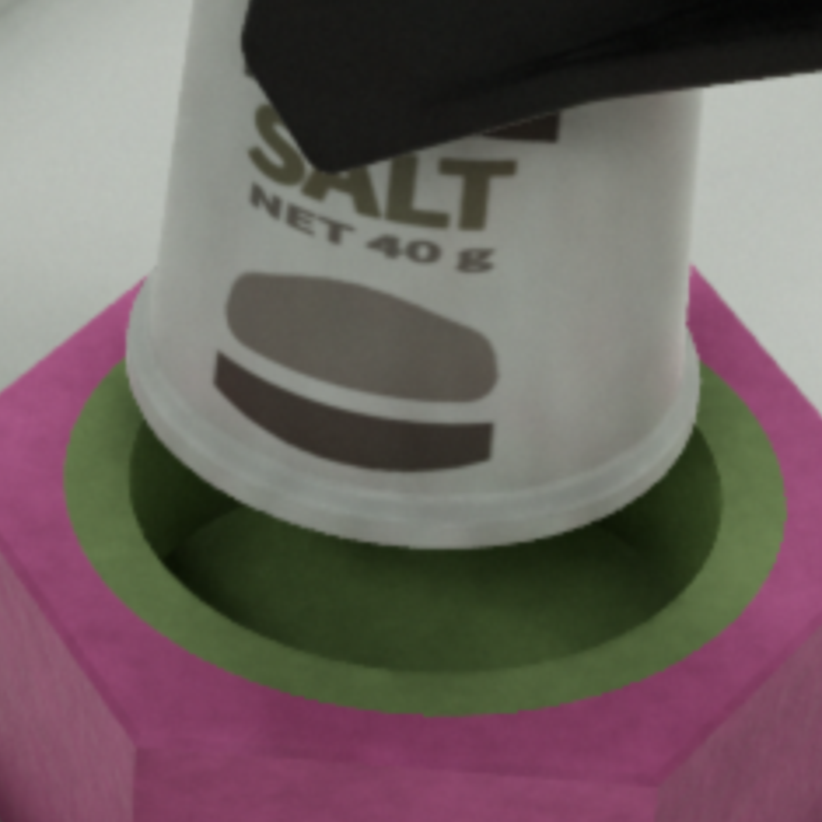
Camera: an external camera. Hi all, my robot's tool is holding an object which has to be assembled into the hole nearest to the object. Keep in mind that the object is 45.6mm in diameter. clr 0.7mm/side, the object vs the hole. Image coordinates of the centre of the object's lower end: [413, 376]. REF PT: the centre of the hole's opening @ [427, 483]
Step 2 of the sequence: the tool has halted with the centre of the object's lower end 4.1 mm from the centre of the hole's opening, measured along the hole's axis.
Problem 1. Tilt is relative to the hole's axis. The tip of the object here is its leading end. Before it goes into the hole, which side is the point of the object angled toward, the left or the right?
It's angled toward the left.
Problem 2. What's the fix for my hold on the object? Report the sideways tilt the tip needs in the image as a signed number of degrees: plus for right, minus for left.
2°
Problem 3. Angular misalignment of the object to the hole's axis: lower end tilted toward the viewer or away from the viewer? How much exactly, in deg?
toward, 1 deg
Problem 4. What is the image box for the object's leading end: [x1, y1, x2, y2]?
[126, 212, 694, 552]
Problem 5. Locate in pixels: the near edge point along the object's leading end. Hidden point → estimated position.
[401, 550]
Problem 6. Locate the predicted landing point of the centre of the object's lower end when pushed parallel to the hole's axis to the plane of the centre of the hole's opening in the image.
[410, 417]
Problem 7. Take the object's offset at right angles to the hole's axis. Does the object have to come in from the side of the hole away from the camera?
Yes
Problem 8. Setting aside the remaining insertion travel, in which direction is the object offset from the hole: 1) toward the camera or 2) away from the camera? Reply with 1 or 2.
2
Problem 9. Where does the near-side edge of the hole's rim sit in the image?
[415, 672]
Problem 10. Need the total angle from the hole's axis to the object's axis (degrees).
2 deg
